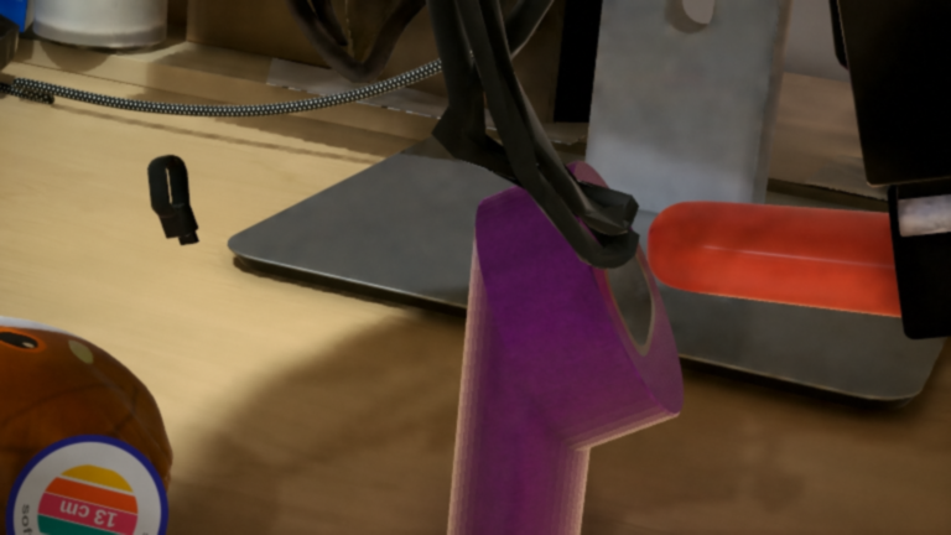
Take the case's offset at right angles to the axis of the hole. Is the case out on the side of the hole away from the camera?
Yes
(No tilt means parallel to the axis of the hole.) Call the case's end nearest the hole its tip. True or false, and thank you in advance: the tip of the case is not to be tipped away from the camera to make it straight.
False
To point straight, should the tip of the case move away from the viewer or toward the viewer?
away
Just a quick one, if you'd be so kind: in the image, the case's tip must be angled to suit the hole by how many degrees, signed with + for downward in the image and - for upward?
+27°
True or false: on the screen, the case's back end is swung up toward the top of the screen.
False
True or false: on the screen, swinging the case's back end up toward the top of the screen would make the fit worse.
False
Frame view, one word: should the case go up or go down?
down
